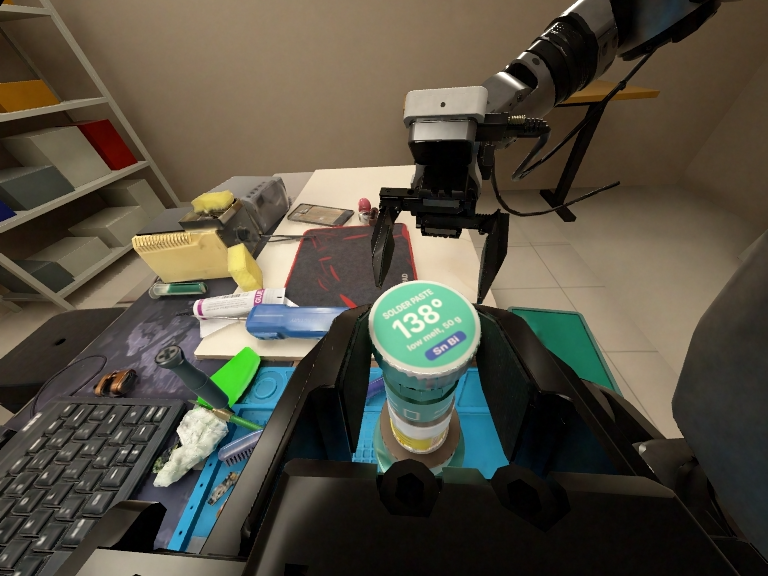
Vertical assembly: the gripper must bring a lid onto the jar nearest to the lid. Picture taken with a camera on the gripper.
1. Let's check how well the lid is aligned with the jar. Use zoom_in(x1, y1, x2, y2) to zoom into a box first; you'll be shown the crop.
zoom_in(310, 260, 490, 440)
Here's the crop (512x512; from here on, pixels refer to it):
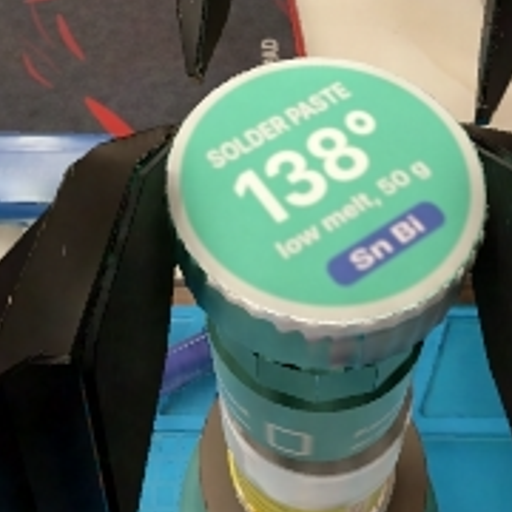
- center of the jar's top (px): [315, 268]
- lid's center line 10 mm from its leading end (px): [321, 180]
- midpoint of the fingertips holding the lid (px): [313, 137]
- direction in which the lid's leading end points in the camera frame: [0.07, 0.66, 0.74]
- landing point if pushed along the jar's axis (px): [314, 289]

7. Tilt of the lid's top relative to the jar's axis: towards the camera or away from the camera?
towards

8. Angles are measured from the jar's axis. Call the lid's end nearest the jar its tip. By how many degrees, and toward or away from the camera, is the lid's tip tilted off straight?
5 degrees, away from the camera.

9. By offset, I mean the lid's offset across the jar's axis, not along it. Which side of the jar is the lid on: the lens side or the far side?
the lens side
